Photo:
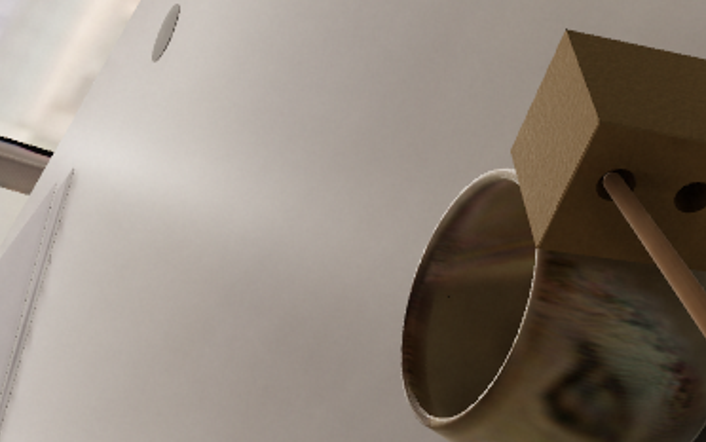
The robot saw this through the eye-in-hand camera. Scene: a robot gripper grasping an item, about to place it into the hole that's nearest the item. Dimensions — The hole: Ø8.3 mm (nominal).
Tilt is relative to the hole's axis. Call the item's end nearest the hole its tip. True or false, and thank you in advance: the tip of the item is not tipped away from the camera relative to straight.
False
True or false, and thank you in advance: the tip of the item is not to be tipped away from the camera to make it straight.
True
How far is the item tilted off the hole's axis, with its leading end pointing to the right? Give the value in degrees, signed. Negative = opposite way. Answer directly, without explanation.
-10
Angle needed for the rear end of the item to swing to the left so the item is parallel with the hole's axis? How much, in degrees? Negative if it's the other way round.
+10
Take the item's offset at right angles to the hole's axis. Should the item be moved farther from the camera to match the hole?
Yes
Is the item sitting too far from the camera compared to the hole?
No
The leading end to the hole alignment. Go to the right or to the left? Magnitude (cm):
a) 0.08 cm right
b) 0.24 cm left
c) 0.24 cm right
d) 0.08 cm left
a
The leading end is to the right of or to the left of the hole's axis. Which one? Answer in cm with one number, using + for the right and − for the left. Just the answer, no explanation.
-0.08
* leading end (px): (609, 176)
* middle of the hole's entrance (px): (616, 185)
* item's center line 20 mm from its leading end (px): (650, 235)
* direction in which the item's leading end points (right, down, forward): [-0.39, -0.44, 0.81]
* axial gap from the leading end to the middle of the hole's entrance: 0.04 cm
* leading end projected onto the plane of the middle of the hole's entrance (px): (608, 175)
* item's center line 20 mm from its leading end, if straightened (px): (634, 247)
